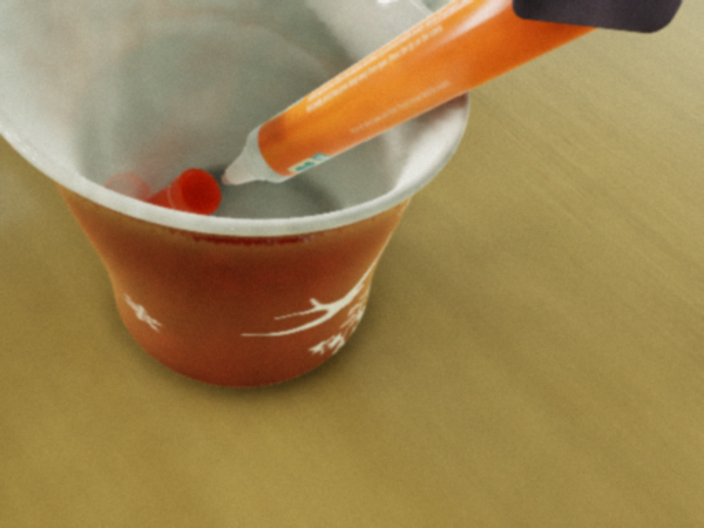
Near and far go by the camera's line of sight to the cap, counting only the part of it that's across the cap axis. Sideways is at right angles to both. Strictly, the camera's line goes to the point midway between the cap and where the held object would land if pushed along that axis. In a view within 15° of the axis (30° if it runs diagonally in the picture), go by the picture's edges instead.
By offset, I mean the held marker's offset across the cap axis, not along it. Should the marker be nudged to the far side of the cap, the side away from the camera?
No

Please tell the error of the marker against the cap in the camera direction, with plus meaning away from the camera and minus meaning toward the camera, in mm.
+9.3 mm

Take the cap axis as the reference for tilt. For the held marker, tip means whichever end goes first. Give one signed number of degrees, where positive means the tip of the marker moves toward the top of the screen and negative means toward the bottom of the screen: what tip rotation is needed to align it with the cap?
3
